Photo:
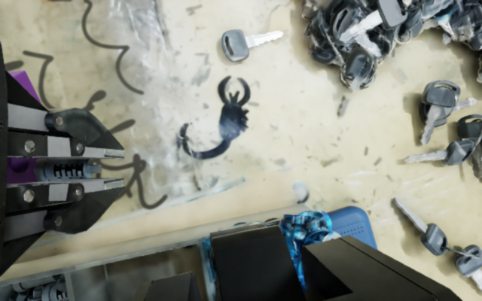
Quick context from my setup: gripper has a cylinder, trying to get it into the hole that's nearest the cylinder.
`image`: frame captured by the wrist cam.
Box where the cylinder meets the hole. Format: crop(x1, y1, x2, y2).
crop(0, 100, 150, 250)
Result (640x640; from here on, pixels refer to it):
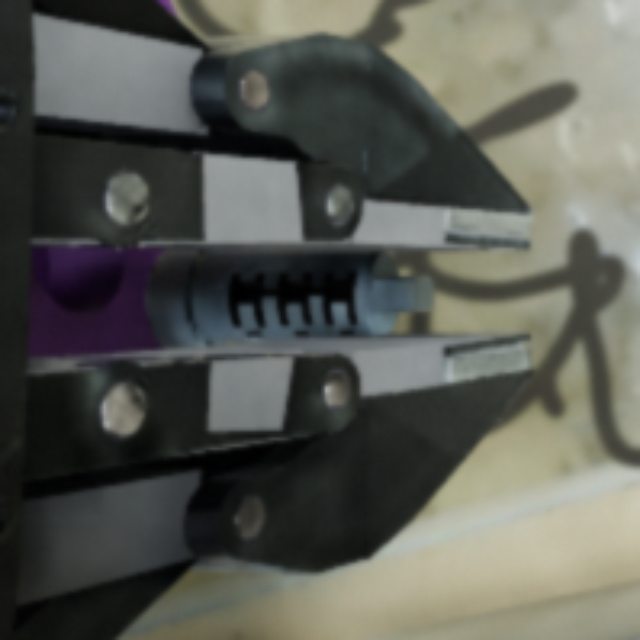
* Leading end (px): (175, 297)
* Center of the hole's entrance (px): (80, 251)
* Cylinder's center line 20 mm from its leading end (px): (337, 295)
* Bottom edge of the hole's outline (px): (89, 313)
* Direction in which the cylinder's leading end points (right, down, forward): [-0.99, 0.00, -0.17]

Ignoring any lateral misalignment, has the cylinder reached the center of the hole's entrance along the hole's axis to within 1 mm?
No
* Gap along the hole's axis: 16.4 mm
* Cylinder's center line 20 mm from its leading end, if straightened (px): (330, 278)
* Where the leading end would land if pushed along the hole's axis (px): (47, 312)

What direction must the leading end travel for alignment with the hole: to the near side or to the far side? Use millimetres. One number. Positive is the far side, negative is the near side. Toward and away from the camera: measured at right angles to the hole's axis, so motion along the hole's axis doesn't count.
7.5

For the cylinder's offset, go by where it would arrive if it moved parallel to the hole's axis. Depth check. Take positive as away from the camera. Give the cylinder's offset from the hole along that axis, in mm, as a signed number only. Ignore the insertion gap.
-7.5

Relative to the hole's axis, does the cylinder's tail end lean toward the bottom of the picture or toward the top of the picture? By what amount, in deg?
7° down

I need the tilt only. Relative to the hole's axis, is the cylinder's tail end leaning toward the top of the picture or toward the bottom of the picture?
Down
